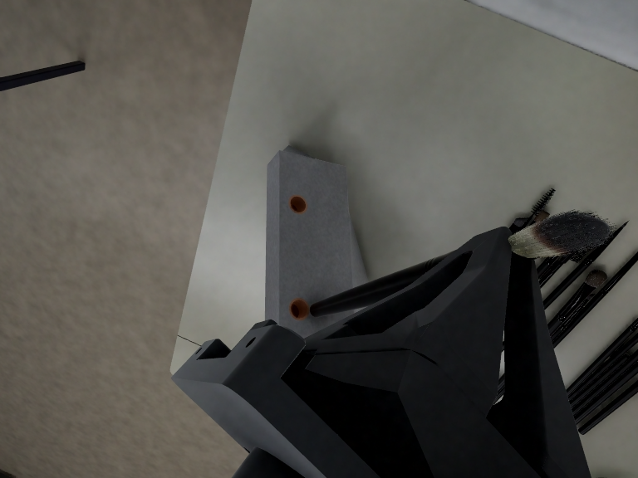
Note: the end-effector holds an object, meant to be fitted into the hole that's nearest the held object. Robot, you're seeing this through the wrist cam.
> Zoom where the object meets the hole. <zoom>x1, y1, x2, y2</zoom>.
<zoom>250, 260, 350, 360</zoom>
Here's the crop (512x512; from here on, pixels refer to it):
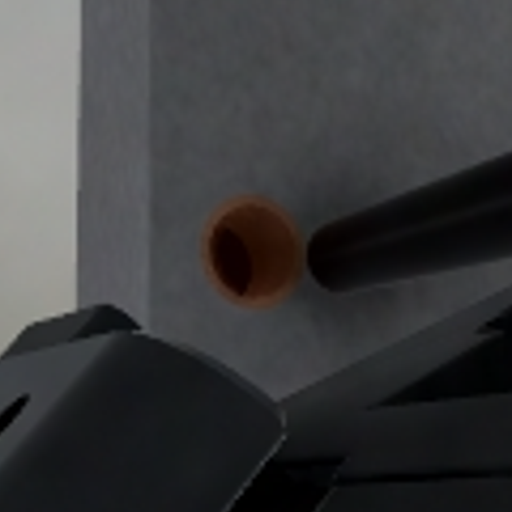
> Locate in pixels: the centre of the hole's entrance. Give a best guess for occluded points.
(253, 251)
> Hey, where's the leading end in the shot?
(335, 258)
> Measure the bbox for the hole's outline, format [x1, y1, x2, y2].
[210, 204, 295, 298]
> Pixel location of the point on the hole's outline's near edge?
(212, 265)
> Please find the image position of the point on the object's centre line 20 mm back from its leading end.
(411, 235)
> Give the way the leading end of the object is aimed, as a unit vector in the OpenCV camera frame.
[-0.45, 0.28, 0.84]
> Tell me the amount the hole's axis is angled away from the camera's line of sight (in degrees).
27
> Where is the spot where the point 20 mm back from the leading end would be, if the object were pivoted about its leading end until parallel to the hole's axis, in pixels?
(414, 232)
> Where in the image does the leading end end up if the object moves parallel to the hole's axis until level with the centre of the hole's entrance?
(330, 260)
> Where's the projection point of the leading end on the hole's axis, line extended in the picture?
(258, 249)
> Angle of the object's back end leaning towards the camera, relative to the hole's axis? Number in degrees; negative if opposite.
1
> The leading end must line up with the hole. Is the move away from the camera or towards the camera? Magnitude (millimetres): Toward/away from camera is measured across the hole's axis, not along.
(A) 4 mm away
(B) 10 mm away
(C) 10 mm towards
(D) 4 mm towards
C
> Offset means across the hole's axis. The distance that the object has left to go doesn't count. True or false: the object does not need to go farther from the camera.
True
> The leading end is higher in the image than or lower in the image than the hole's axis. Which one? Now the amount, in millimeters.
4 mm lower
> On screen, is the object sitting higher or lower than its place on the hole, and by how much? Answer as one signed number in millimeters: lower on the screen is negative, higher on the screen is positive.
-4 mm
